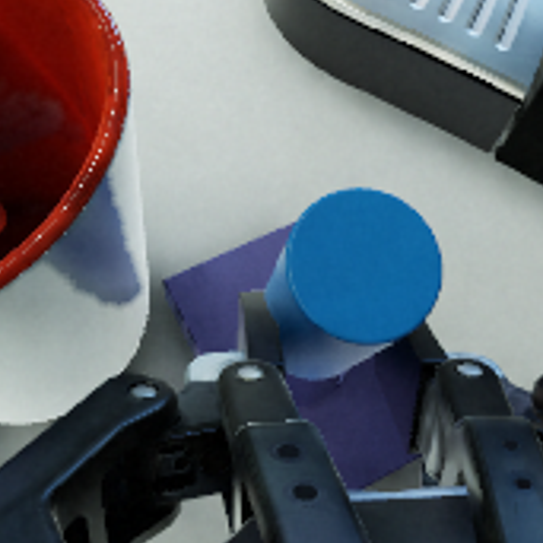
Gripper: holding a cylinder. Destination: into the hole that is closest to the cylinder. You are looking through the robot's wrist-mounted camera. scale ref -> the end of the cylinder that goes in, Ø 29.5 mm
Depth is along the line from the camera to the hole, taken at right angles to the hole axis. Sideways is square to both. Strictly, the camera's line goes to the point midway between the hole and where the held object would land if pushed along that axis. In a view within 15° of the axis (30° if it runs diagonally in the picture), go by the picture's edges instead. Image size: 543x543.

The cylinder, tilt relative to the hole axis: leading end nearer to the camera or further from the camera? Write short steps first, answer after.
Leading end at [312, 323]
50 mm back along its center line: [354, 276]
If it were straight, that would be at [349, 242]
The difference has a component of 27.8 px nearer to the camera
At about 4.66 px/mm, that's 27.8 / 4.66 = 6.0 mm
Its top leans asin(6.0 / 50) = 7° that way, so its leading end points further from the camera
Answer: further
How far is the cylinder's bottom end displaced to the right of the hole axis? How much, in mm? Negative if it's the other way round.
0.6
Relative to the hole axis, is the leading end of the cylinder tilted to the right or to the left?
left
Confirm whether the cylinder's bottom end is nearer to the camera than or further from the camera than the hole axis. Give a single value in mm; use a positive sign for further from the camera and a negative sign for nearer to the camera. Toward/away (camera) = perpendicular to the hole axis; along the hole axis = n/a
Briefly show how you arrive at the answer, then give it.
Leading end at [312, 323], hole at [295, 355]
Gap along the axis ≈ 22.4 mm
Pushed straight in, it lands at [301, 347]
Its miss has a component of 9.1 px further from the camera
Scale that way ≈ 3.31 px/mm
Offset = 9.1 / 3.31 = 2.7 mm
Answer: 2.7
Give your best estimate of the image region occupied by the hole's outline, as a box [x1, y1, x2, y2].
[243, 305, 347, 406]
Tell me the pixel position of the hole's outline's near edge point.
[274, 402]
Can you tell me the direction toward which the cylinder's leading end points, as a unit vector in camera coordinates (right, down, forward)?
[-0.05, 0.21, 0.98]
